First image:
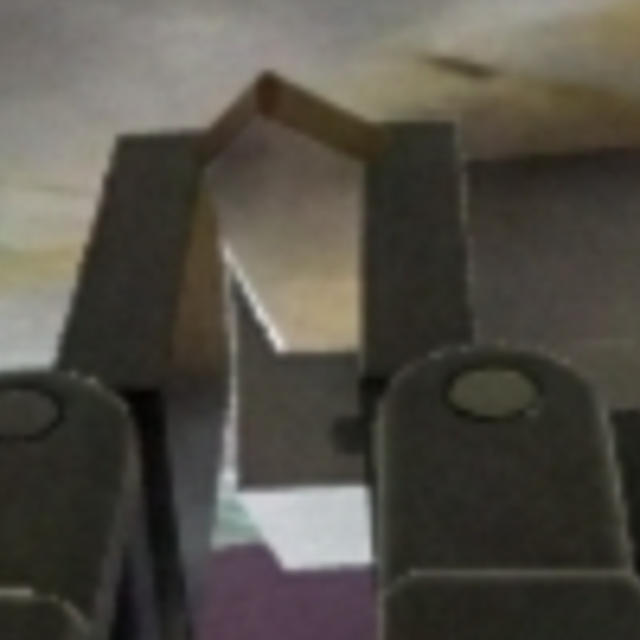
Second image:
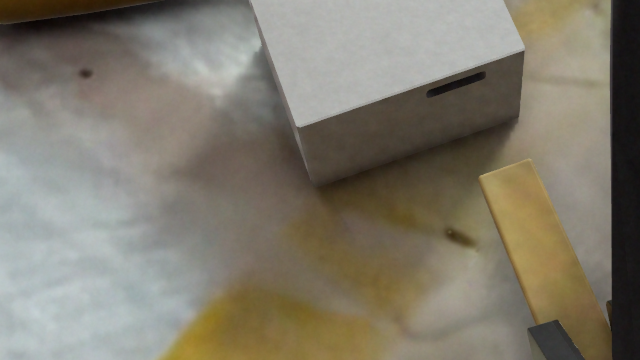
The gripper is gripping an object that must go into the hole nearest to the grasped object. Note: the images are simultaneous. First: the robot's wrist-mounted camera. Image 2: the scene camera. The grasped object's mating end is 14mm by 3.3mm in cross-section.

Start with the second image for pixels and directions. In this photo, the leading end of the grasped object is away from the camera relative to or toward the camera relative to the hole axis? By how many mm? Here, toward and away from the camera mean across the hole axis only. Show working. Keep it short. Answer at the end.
The second image: leading end at [503, 168], hole at [456, 84]
The first image: leading end at [348, 333], hole at [402, 433]
Let g be the gap along the axis, d the offset away from the second image's camera, and s the offset to the right in the second image
s ≈ 2.4 mm
In the second image it looks 22.1 mm out along the axis: 0.9 g + 0.44 d = 22.1
In the first image it looks 10.4 mm out along the axis: 0.24 g + 0.97 d + 0.04 s = 10.4
Solving: g = 22.0 mm, d = 5.2 mm
Answer: away, 5.2 mm
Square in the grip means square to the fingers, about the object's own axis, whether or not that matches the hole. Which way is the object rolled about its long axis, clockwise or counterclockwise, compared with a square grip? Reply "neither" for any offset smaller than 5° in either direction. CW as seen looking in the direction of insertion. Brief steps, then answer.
Across its leading end, its midline runs from [476, 177] to [531, 159]
Square in the fingers, that would run from [476, 177] to [531, 159]
So it's rolled about 0°
Answer: neither
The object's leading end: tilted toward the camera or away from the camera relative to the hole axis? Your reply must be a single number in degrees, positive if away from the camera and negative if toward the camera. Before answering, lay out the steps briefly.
If it were straight, the object would be seen about 68° from end-on
It's seen about 64° from end-on
Its tail end leans 68 - 64 = 4° toward the camera, so its leading end points away from the camera
Answer: +4
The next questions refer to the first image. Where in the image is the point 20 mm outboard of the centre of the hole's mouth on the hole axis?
[388, 385]
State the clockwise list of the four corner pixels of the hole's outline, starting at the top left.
[328, 418], [474, 408], [476, 447], [330, 456]
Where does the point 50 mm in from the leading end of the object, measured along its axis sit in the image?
[299, 194]
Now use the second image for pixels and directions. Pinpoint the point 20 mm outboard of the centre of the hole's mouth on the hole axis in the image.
[487, 157]
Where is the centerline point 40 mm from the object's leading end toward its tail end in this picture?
[570, 322]
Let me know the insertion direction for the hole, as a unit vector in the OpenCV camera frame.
[-0.31, -0.86, 0.41]
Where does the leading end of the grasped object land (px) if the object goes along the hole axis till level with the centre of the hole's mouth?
[469, 89]
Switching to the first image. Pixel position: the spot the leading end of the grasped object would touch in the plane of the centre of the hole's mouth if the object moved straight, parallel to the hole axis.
[367, 390]
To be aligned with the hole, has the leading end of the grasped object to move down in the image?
yes
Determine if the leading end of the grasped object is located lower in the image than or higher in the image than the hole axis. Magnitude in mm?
higher, 4.6 mm
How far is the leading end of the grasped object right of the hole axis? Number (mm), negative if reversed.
-3.6
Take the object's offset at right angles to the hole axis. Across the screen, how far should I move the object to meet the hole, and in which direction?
3.6 mm to the right
